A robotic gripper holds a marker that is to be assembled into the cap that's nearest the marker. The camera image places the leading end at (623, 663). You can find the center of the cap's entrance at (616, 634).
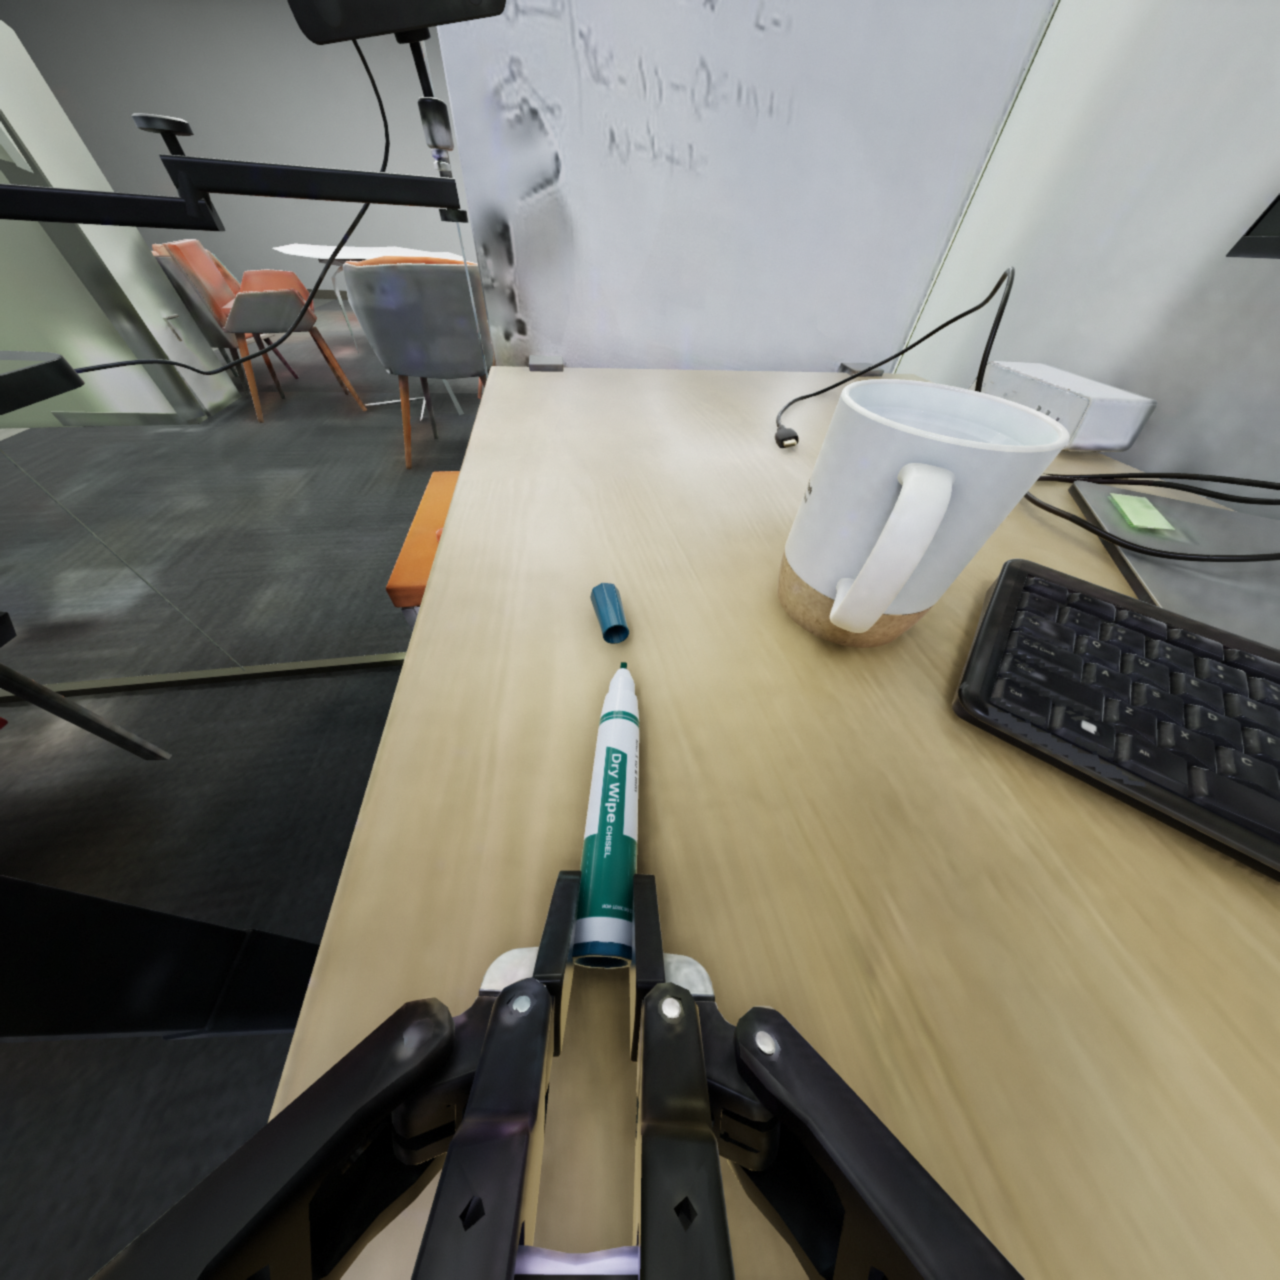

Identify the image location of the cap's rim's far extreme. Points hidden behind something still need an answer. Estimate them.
(618, 642)

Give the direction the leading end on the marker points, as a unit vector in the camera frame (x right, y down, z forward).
[0.02, -0.67, 0.74]

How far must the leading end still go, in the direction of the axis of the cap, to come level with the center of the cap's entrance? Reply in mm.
17.7 mm

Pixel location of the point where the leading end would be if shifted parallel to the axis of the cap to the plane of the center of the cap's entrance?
(617, 638)

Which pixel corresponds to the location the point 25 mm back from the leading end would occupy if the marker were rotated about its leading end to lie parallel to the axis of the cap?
(635, 702)

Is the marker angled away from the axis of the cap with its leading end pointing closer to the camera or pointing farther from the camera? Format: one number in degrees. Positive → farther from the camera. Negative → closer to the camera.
7

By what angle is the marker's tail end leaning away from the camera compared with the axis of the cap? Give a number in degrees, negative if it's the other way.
-7

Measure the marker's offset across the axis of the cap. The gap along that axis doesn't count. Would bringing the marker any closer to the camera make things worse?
No

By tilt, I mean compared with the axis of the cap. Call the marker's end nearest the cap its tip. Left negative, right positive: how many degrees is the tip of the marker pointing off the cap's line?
14°

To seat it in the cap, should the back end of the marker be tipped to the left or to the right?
right
